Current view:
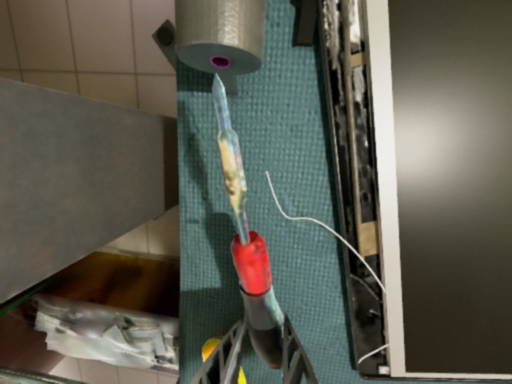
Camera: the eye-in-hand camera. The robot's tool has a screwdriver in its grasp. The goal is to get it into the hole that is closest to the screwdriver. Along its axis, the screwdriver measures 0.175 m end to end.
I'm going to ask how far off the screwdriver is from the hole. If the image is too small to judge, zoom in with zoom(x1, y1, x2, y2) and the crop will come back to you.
zoom(160, 20, 290, 150)
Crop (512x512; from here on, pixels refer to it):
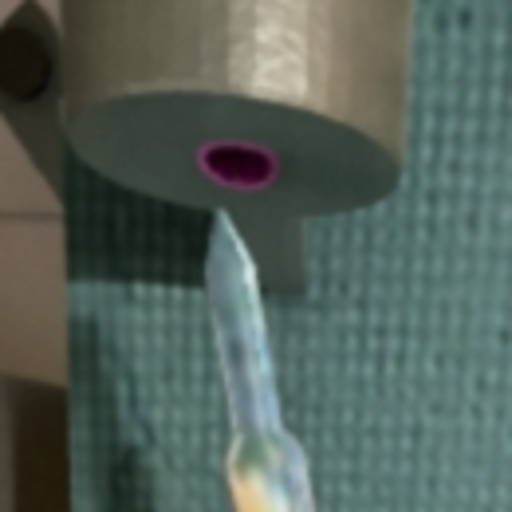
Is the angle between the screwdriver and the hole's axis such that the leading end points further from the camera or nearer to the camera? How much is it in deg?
6 degrees nearer
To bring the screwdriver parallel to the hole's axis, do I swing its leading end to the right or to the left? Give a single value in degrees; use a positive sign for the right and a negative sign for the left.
16
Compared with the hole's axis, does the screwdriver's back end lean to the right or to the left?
Right
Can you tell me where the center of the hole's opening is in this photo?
(239, 166)
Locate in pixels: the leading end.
(217, 209)
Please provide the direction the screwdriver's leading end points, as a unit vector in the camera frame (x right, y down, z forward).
[-0.19, -0.91, -0.37]
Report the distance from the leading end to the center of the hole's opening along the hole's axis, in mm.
4.4
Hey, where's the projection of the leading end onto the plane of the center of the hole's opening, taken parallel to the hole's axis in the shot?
(217, 156)
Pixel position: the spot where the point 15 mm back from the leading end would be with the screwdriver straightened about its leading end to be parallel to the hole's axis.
(216, 381)
